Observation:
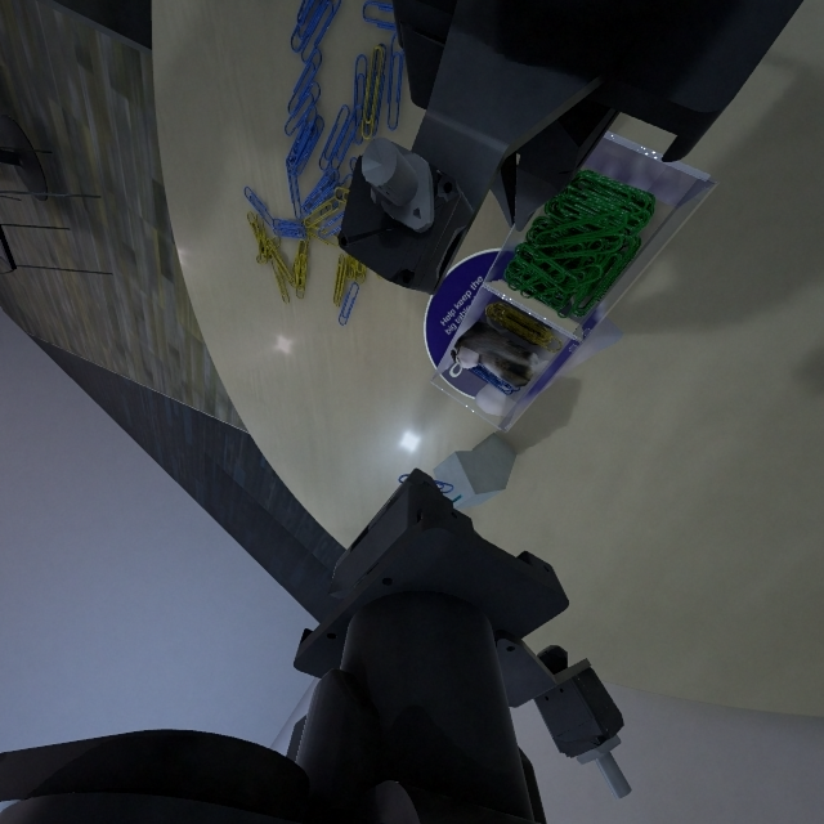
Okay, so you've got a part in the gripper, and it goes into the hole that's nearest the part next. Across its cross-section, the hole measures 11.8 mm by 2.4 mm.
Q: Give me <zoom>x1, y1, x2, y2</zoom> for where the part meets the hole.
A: <zoom>400, 420, 530, 550</zoom>
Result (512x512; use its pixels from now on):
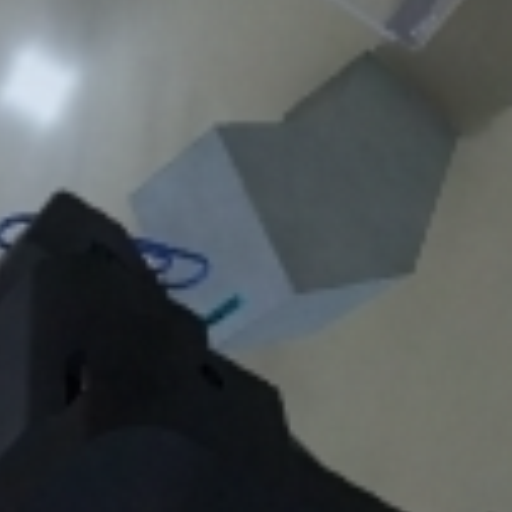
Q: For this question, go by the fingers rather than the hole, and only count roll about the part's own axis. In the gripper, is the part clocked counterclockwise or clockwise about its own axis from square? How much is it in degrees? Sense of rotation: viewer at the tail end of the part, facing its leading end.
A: Hard to tell from this view: somewhere between 29° clockwise and 1° counterclockwise. I'd look again from closer, or from another side.
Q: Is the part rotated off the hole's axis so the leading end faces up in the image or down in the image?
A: Down
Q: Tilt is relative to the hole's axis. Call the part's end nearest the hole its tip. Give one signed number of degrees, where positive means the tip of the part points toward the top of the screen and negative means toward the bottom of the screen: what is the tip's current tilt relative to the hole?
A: -16
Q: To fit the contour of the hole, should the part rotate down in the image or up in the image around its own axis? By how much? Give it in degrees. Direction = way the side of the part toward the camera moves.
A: Unclear from this view: somewhere between 3° down and 33° down. A closer look or another angle would help.
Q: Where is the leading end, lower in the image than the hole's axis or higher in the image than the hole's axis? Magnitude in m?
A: Higher, 0.007 m
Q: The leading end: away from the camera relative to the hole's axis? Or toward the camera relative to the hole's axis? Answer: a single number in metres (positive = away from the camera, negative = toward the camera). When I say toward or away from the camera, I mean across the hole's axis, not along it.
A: -0.005
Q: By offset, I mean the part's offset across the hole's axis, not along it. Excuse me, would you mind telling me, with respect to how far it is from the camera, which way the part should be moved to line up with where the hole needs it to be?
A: Farther from the camera
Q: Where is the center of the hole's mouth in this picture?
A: [221, 312]
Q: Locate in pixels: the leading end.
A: [202, 277]
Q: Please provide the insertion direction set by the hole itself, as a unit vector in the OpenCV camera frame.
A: [0.77, 0.07, 0.63]
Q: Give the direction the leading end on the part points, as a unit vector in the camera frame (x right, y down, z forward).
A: [0.77, 0.33, 0.55]
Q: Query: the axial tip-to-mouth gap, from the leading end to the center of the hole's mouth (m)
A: 0.009 m
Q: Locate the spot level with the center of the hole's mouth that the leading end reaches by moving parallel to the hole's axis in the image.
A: [232, 273]
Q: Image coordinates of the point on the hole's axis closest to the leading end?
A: [192, 317]
